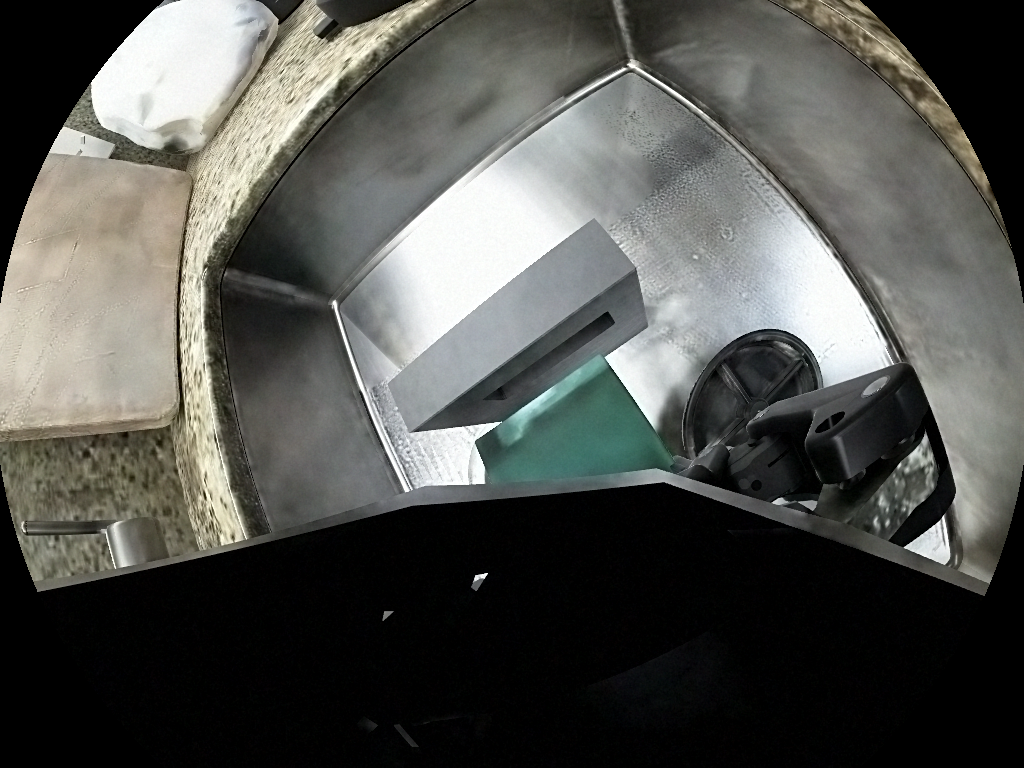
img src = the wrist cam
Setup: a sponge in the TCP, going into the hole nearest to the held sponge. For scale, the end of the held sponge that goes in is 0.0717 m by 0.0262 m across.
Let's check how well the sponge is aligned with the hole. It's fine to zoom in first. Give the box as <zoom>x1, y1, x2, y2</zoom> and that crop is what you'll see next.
<zoom>350, 230, 690, 570</zoom>
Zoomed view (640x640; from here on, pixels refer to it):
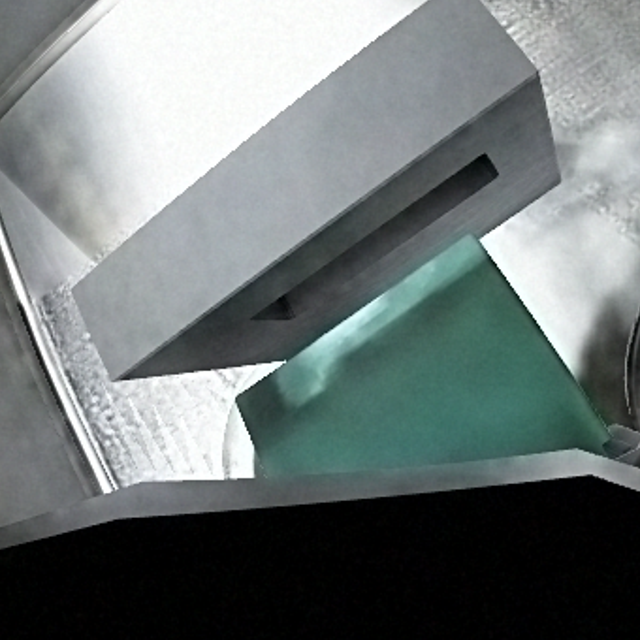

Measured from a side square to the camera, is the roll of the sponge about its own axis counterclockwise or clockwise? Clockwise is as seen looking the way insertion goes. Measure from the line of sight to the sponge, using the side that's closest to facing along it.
Counterclockwise

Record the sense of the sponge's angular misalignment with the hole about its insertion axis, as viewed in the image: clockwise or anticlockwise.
clockwise

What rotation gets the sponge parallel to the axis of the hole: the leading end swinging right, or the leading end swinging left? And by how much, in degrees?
Left, 1°

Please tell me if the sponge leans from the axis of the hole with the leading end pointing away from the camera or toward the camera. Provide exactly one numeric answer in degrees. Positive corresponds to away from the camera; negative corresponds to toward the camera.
19

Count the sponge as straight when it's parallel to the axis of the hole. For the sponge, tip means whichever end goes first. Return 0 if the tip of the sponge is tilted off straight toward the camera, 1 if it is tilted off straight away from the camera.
1

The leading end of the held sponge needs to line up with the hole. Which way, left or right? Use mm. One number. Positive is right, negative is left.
13.6

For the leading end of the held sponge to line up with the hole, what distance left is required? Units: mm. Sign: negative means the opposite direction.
-13.6
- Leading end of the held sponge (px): [367, 332]
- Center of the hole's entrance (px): [377, 245]
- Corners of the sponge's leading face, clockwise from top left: [230, 396], [468, 226], [497, 268], [284, 416]
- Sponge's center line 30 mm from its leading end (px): [421, 432]
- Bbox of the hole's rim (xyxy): [247, 151, 500, 320]
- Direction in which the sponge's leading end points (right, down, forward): [-0.38, -0.74, 0.55]
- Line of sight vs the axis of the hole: 75°
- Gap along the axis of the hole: 17.9 mm
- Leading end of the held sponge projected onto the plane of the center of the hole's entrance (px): [332, 272]
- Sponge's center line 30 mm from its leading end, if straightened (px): [428, 435]
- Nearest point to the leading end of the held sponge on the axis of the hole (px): [414, 304]
